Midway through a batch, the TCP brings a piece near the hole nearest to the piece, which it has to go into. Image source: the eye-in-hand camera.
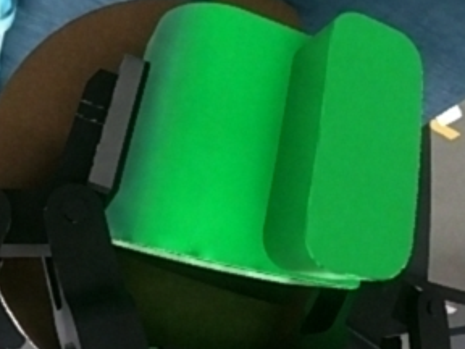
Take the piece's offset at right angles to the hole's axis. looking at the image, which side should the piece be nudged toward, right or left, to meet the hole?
right
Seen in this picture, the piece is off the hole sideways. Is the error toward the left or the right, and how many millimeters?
Toward the left, 5.2 mm
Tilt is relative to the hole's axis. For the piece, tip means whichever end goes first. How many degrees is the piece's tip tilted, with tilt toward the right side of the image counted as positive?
5°
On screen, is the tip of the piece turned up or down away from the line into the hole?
up
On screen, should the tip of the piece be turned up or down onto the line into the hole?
down
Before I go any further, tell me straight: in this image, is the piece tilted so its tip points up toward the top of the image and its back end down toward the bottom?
Yes
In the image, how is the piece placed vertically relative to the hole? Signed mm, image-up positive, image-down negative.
+4.5 mm
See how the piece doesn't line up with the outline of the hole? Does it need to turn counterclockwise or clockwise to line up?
clockwise
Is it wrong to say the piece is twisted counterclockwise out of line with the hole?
No
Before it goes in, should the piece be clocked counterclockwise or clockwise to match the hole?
clockwise
